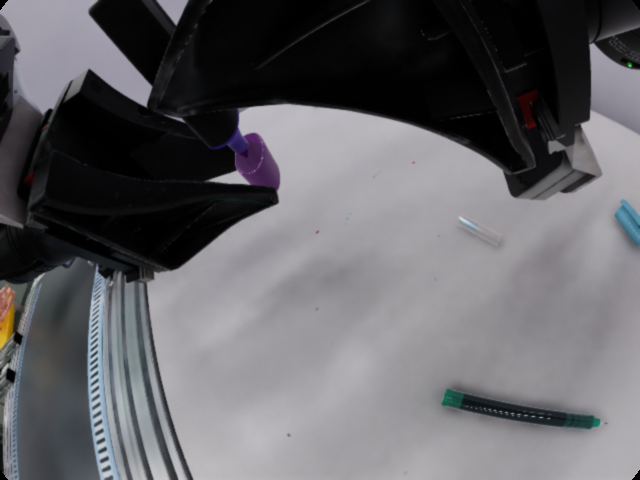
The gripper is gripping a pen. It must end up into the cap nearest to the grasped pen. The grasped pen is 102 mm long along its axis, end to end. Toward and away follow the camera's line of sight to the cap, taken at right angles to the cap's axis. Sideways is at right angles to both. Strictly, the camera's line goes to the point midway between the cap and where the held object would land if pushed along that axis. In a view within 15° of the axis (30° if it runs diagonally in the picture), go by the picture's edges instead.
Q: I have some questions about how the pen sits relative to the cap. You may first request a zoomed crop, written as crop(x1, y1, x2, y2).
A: crop(190, 100, 300, 210)
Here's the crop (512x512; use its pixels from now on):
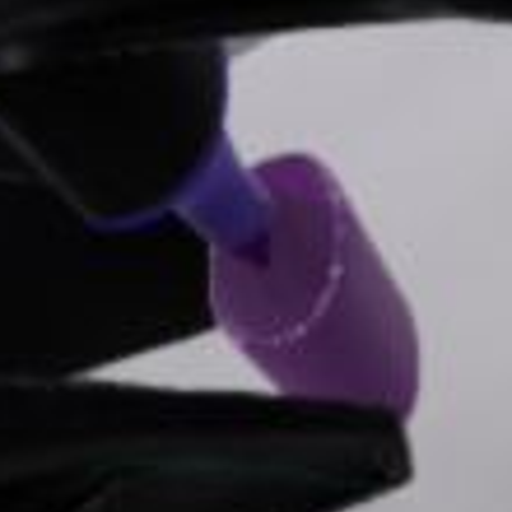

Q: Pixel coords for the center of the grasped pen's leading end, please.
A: (265, 252)

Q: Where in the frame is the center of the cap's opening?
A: (274, 244)

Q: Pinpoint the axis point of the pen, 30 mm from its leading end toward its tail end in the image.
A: (128, 87)

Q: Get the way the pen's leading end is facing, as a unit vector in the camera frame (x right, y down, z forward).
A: [0.21, 0.26, 0.94]

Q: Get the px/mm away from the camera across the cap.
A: 6.4

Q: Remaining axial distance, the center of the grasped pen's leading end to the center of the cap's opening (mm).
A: 2.9 mm

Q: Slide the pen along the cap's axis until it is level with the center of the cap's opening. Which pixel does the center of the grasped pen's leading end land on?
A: (275, 266)

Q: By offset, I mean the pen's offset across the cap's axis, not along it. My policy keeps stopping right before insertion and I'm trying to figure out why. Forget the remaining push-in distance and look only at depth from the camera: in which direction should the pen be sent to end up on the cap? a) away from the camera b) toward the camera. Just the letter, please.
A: a

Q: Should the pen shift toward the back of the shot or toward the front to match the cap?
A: Toward the back

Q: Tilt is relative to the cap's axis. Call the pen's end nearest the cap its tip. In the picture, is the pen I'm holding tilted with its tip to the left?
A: No

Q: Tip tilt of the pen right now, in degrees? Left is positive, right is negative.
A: -2°

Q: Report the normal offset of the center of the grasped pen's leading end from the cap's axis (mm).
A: 3.1 mm
